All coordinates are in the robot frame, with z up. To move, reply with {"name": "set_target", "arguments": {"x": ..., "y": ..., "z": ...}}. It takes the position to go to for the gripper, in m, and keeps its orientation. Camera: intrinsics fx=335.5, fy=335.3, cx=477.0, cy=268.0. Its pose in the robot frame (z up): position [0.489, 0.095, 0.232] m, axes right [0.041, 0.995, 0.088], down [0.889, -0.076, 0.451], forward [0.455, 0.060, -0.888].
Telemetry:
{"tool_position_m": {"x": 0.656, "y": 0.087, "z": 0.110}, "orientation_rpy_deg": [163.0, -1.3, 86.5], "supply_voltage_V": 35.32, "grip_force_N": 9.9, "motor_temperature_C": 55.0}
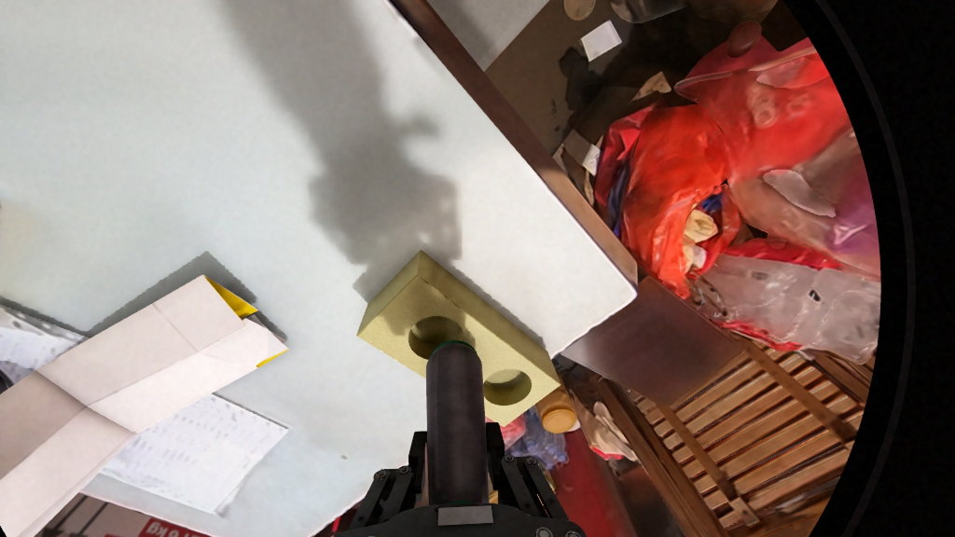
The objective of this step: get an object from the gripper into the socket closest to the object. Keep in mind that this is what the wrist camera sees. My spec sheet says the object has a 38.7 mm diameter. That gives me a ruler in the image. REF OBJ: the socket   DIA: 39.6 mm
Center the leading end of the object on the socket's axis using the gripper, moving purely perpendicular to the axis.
{"name": "set_target", "arguments": {"x": 0.641, "y": 0.076, "z": 0.110}}
